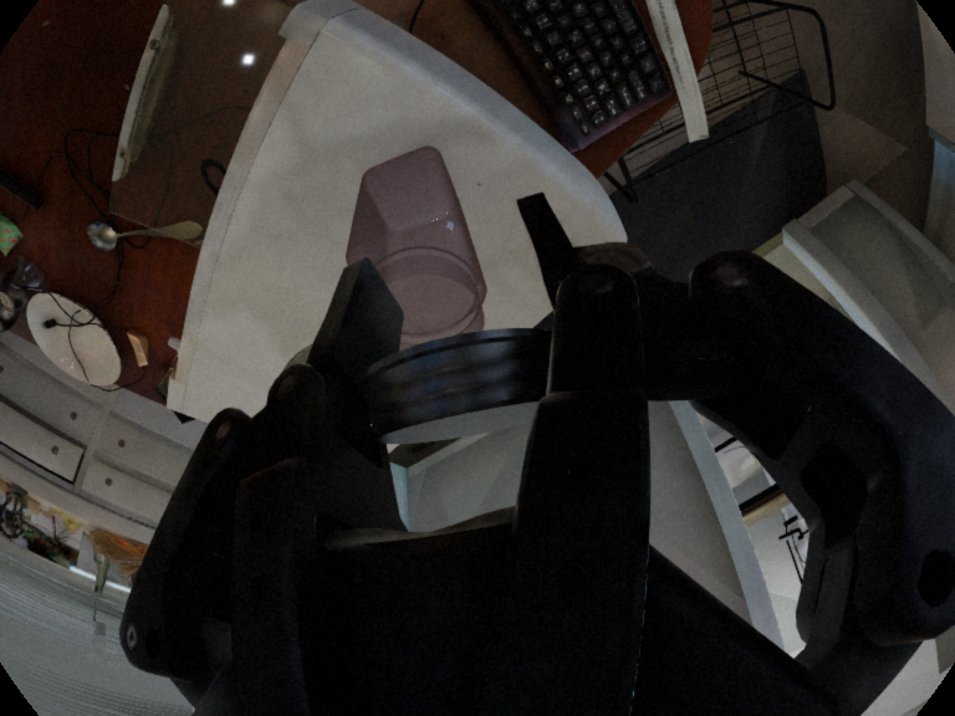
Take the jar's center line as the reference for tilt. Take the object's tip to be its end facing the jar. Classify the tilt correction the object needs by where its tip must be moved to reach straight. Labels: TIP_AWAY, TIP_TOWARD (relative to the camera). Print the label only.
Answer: TIP_AWAY

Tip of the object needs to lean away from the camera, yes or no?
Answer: Yes

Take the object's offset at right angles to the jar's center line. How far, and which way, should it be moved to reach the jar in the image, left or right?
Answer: 9.2 mm left

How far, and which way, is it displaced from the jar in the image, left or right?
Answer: 9.2 mm right

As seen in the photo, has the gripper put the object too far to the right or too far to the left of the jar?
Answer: It has put it too far to the right.

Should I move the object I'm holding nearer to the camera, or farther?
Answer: I should move it farther.

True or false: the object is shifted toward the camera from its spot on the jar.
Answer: True

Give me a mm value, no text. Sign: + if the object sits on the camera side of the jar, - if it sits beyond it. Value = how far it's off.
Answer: 18.9

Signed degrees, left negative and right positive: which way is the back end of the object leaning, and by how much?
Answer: +5°

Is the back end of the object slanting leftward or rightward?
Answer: It slants rightward.
